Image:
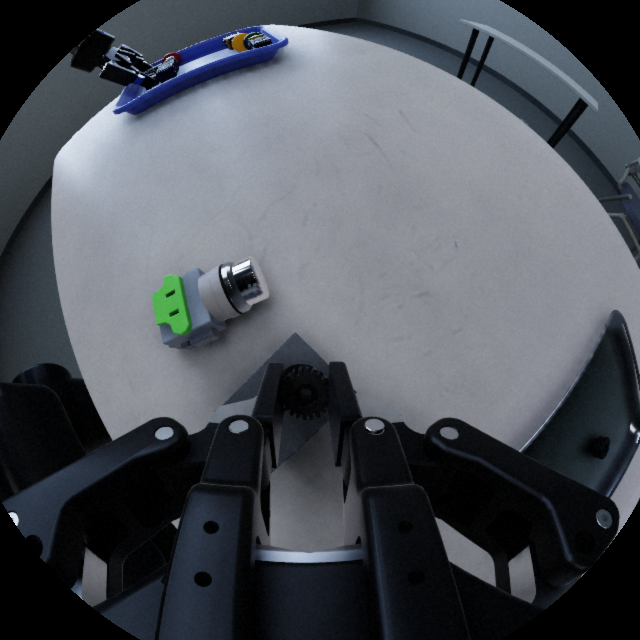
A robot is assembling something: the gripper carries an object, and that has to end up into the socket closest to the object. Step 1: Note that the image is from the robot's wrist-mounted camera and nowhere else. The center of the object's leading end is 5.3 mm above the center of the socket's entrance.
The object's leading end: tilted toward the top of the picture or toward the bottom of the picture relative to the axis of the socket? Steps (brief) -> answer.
Leading end at (306, 390)
10 mm back along its center line: (306, 394)
If it were straight, that would be at (304, 391)
The difference has a component of 2.4 px toward the bottom of the picture
At about 2.41 px/mm, that's 2.4 / 2.41 = 1.0 mm
Its tail end leans asin(1.0 / 10) = 6° that way, so its leading end points toward the top of the picture
=> up
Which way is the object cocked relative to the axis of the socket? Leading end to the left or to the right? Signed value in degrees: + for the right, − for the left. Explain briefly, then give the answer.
Leading end at (306, 390)
10 mm back along its center line: (306, 394)
If it were straight, that would be at (304, 391)
The difference has a component of 2.1 px to the right
At about 2.44 px/mm, that's 2.1 / 2.44 = 0.9 mm
Its tail end leans asin(0.9 / 10) = 5° that way, so its leading end points to the left
=> -5
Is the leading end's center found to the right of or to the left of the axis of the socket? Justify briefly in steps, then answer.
Leading end at (306, 390), socket at (300, 388)
Gap along the axis ≈ 5.3 mm
Pushed straight in, it lands at (307, 389)
Its miss has a component of 6.4 px to the right
Scale that way ≈ 2.13 px/mm
Offset = 6.4 / 2.13 = 3.0 mm
=> right
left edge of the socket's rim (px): (276, 387)
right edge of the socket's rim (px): (325, 388)
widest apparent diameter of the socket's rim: 50 px
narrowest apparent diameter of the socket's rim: 48 px
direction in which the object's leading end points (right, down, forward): [-0.05, 0.11, 0.99]
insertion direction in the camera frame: [0.03, 0.20, 0.98]
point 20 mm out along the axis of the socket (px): (295, 391)
